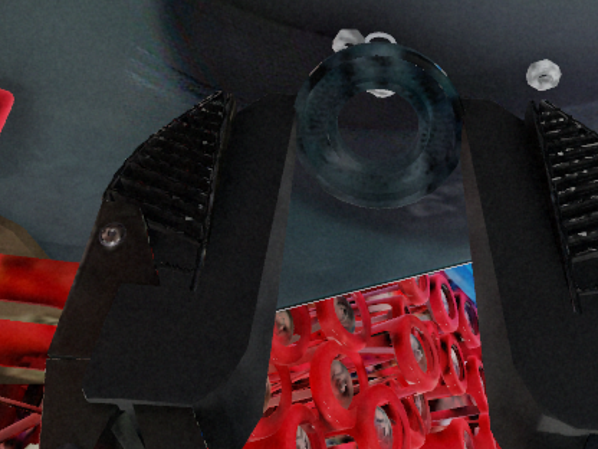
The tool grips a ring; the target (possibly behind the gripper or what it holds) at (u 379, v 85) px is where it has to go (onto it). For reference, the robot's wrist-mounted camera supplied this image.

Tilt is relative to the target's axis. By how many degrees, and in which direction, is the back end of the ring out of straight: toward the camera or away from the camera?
26°, toward the camera
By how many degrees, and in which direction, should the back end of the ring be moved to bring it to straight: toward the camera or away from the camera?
26°, away from the camera
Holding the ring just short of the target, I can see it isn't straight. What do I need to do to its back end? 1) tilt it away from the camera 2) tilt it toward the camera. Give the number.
1
